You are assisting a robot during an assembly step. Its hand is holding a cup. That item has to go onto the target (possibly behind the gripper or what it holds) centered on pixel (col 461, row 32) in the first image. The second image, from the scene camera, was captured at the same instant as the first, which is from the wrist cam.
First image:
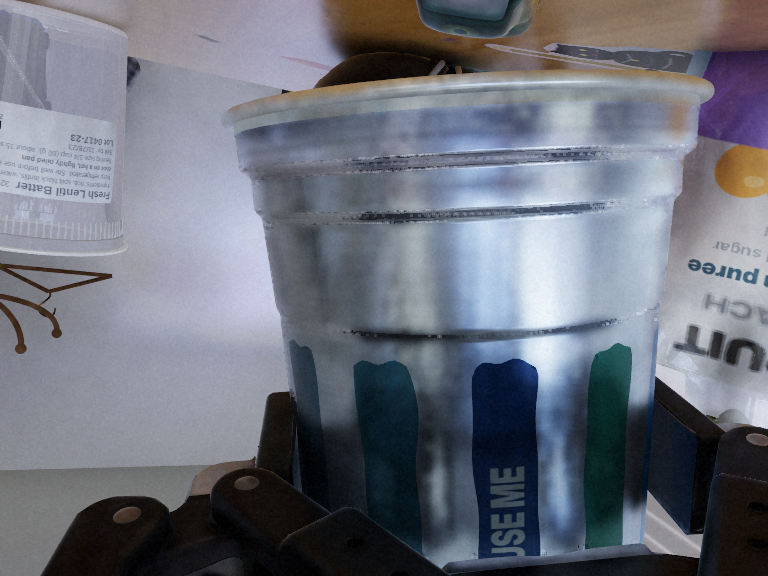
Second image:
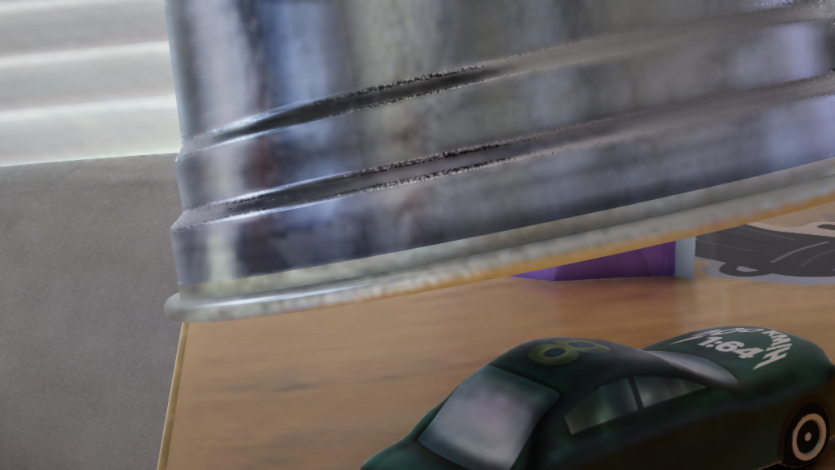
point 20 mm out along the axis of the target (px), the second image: (556, 201)
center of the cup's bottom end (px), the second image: (536, 240)
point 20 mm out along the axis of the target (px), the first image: (442, 130)
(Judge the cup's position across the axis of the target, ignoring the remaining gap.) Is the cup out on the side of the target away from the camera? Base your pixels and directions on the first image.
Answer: No
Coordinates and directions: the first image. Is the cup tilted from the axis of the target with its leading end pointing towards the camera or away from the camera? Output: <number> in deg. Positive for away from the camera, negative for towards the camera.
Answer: 0.3
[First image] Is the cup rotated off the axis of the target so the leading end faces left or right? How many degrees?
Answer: left, 13.2°
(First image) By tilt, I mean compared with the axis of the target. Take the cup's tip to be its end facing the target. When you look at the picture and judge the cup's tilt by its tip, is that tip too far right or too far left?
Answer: The tip is too far left.
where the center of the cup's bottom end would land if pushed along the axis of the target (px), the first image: (472, 32)
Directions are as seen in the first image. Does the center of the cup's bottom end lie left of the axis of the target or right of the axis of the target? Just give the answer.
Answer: right
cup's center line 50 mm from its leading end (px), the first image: (464, 341)
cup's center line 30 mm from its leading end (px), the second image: (490, 11)
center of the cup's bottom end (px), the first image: (457, 106)
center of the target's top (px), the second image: (567, 350)
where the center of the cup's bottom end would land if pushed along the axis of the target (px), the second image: (544, 349)
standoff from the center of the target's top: 15 mm
